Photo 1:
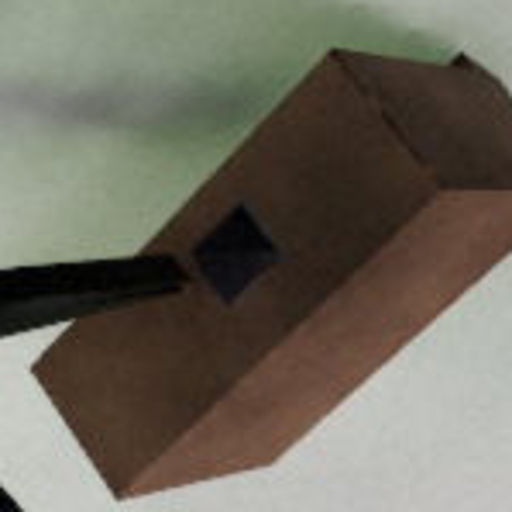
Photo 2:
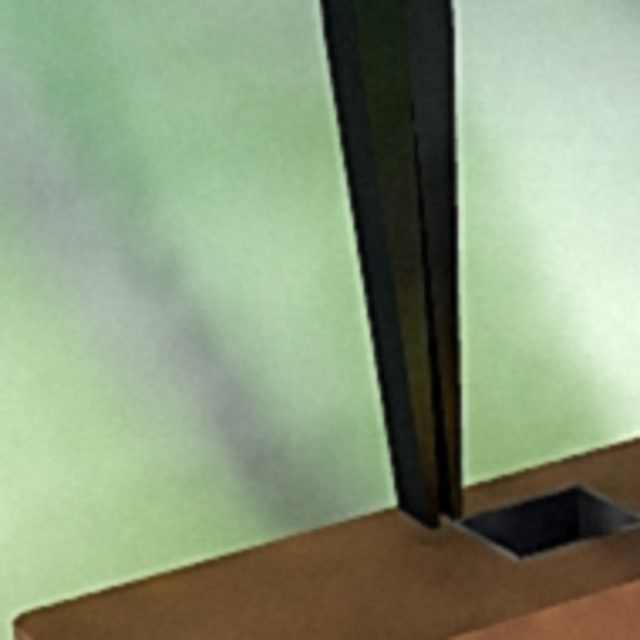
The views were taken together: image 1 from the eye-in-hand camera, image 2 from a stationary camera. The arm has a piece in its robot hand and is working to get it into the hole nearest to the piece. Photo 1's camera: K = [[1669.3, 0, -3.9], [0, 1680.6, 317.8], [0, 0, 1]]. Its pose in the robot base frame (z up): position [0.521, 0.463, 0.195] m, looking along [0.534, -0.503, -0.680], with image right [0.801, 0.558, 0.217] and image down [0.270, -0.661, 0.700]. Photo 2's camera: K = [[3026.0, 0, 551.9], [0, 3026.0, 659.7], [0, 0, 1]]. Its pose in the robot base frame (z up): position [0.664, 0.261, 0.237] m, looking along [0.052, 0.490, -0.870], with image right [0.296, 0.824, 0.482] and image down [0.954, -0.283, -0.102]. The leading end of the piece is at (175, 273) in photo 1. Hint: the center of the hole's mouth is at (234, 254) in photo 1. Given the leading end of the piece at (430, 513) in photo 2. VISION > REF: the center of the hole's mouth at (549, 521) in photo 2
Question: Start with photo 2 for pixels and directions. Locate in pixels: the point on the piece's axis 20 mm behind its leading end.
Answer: (408, 258)
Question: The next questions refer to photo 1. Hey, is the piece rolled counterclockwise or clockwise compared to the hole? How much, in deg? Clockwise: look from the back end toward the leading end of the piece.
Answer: counterclockwise, 1°
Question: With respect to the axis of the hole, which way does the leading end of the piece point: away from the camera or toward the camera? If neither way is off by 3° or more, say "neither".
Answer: neither
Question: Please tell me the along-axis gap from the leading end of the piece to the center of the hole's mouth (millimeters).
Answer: 1.7 mm
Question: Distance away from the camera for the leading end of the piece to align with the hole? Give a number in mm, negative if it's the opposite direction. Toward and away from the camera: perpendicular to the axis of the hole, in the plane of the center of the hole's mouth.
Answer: -8.5
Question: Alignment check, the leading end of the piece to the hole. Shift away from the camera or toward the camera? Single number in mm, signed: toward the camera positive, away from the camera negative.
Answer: +8.5
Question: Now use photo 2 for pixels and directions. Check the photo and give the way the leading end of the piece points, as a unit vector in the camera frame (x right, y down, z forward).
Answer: [0.06, 0.88, 0.47]
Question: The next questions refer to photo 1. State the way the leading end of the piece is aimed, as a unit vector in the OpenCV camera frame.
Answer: [0.62, -0.12, 0.78]
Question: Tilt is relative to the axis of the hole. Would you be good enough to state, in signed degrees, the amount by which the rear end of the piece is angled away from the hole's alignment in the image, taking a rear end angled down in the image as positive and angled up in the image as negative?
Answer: +4°
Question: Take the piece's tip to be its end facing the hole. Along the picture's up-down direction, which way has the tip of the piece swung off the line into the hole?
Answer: Upward
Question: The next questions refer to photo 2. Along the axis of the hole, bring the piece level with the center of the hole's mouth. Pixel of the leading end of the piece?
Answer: (432, 535)
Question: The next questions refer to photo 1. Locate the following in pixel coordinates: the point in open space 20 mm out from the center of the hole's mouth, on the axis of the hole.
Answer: (151, 257)
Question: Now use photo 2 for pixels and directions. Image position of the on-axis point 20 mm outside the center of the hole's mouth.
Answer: (531, 262)
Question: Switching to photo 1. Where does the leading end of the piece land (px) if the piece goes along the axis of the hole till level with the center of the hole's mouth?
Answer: (182, 272)
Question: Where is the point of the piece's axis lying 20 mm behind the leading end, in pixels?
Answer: (92, 287)
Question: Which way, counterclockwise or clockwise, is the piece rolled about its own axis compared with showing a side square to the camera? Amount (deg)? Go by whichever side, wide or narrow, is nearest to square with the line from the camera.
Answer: counterclockwise, 32°
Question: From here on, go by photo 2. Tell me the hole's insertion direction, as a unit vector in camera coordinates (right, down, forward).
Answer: [0.06, 0.91, 0.41]
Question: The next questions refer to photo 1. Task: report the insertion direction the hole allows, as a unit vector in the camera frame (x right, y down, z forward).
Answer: [0.63, -0.05, 0.77]
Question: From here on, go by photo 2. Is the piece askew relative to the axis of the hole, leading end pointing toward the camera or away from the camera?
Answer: away
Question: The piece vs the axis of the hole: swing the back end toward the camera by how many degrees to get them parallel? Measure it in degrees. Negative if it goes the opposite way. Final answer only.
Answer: -4
